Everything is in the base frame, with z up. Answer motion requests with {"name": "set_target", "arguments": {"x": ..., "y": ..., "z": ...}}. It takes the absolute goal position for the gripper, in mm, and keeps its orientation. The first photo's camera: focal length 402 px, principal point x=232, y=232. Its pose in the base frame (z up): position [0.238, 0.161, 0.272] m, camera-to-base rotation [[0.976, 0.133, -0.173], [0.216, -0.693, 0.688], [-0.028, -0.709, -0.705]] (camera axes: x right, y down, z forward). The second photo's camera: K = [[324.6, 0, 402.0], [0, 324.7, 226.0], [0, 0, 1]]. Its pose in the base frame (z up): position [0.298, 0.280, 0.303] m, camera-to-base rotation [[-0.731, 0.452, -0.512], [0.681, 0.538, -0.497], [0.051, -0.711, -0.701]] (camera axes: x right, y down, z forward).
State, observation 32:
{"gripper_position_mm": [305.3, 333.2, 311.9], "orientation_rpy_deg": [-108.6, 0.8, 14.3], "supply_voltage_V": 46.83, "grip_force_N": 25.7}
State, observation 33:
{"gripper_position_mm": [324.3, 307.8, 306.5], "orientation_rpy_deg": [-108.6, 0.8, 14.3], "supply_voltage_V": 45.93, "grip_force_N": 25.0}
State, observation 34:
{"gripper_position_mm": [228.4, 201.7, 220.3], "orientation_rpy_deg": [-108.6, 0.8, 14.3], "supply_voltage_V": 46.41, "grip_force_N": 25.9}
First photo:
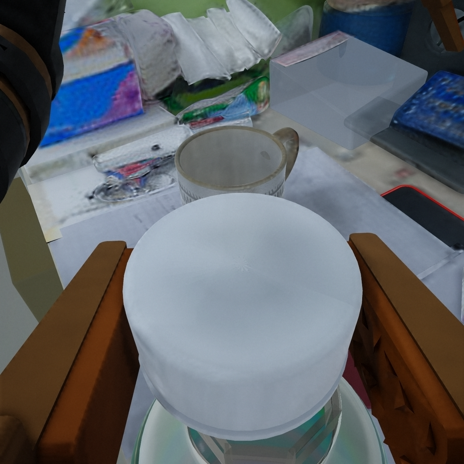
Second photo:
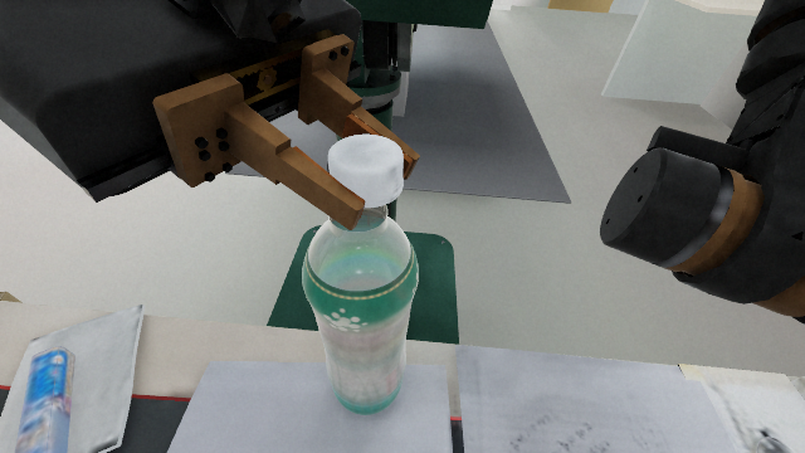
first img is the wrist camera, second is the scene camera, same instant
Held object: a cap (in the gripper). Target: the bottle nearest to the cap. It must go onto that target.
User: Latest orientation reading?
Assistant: [-108.6, 0.8, 14.3]
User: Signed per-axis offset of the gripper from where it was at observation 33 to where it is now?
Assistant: [-95.9, -106.1, -86.2]
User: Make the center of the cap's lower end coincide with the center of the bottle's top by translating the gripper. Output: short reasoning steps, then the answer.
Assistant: Now at [228.4, 201.7, 220.3]
Move by [3.5, -2.7, -6.3]
x: 228.4 + 3.5 = 231.9
y: 201.7 - 2.7 = 199.0
z: 220.3 - 6.3 = 214.0
=> {"name": "set_target", "arguments": {"x": 231.9, "y": 199.0, "z": 214.0}}
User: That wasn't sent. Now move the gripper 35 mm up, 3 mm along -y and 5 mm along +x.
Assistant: {"name": "set_target", "arguments": {"x": 233.4, "y": 198.7, "z": 255.3}}
